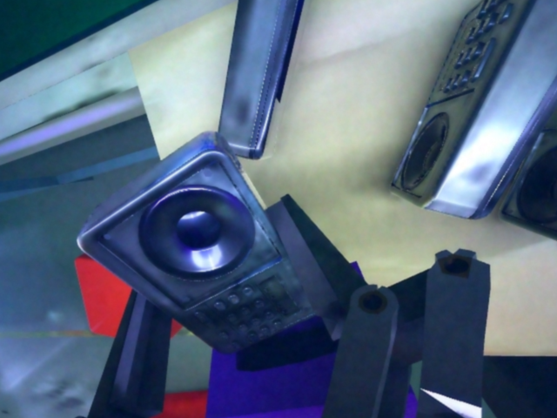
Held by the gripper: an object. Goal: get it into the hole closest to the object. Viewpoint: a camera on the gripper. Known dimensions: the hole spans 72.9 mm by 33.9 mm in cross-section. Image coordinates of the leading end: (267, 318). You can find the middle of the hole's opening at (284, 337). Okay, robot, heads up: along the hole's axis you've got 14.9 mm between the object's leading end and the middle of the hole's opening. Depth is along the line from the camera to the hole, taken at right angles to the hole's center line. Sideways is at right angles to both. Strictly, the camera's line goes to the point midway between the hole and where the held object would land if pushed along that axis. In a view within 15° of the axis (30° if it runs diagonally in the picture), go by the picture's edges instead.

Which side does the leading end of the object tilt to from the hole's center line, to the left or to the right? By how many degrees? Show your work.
Leading end at (267, 318)
50 mm back along its center line: (225, 271)
If it were straight, that would be at (224, 273)
The difference has a component of 1.6 px to the right
At about 1.92 px/mm, that's 1.6 / 1.92 = 0.8 mm
Its rear end leans asin(0.8 / 50) = 1° that way, so its leading end points to the left
Final answer: 1 deg left

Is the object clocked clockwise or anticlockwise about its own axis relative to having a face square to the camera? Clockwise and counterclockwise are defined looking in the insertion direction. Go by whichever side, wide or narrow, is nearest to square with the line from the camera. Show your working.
Across its leading end, its midline runs from (225, 338) to (313, 296)
Square to the camera, that would run from (230, 353) to (303, 284)
So it's rolled about 22° clockwise
Final answer: Clockwise

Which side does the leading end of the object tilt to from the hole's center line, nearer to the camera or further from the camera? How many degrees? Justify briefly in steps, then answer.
If it were straight, the object would be seen about 39° from end-on
It's seen about 39° from end-on
Its rear end leans 39 - 39 = 0°
Final answer: 0 deg

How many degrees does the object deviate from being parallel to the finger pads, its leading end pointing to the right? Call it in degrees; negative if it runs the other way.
0

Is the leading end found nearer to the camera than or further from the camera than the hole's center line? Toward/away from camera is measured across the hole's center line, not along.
Further

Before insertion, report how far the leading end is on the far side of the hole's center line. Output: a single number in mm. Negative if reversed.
8.4

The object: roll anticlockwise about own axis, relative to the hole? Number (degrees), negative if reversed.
11

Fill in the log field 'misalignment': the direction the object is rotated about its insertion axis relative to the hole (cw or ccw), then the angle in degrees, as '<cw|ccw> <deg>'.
ccw 11

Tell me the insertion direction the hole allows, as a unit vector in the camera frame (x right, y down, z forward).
[0.52, 0.64, 0.57]

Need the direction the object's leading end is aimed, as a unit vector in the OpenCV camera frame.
[0.51, 0.65, 0.56]

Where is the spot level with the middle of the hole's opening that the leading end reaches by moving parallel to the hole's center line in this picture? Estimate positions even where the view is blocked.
(277, 328)
